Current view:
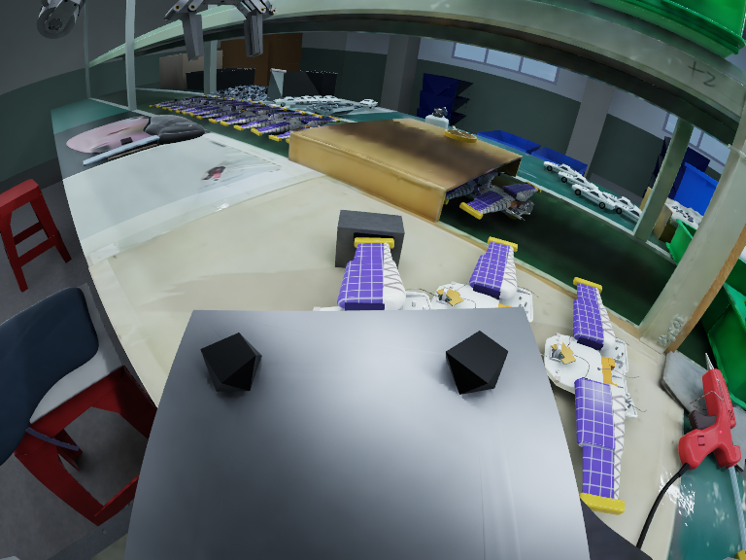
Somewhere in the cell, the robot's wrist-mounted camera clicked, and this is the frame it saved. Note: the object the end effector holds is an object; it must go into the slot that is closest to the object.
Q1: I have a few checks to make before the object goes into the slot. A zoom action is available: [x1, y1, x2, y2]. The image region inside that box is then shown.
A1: [280, 230, 420, 370]
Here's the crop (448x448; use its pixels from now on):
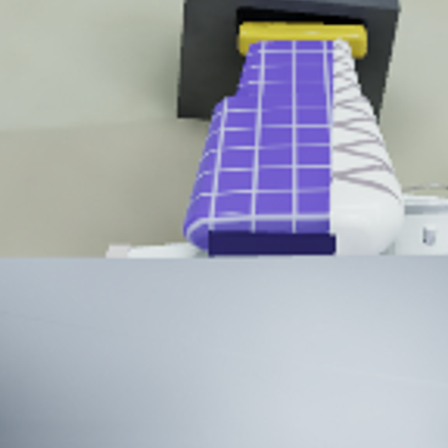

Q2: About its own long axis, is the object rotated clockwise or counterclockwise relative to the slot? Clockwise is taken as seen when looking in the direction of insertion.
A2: counterclockwise

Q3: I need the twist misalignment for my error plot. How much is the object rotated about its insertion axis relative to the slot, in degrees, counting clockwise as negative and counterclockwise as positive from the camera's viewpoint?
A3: 5°

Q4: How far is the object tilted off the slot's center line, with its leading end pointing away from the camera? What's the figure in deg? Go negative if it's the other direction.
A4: +7

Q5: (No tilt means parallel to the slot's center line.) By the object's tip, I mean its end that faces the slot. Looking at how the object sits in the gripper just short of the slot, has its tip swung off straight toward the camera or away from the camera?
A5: Its tip has swung 7° away from the camera.

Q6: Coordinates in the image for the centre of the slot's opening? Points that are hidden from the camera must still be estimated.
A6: (300, 27)

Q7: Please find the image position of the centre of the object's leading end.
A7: (302, 33)

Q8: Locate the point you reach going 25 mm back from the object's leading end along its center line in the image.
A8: (302, 66)

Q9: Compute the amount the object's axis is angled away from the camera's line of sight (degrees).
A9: 24

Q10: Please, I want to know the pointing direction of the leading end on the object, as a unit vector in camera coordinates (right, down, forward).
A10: [0.00, -0.50, 0.86]

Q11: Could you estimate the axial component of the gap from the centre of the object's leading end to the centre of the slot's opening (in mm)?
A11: 2.9

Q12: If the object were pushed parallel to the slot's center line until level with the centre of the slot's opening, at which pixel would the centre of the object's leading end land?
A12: (302, 29)
